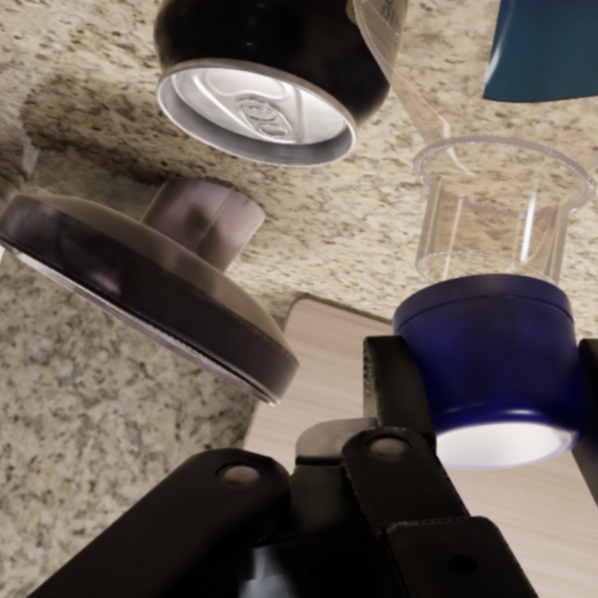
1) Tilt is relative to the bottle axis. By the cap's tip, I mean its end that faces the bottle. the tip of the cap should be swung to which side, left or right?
right

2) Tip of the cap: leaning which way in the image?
Left

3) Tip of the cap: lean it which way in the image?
Right

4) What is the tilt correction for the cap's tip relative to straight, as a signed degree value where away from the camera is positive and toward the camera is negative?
-10°
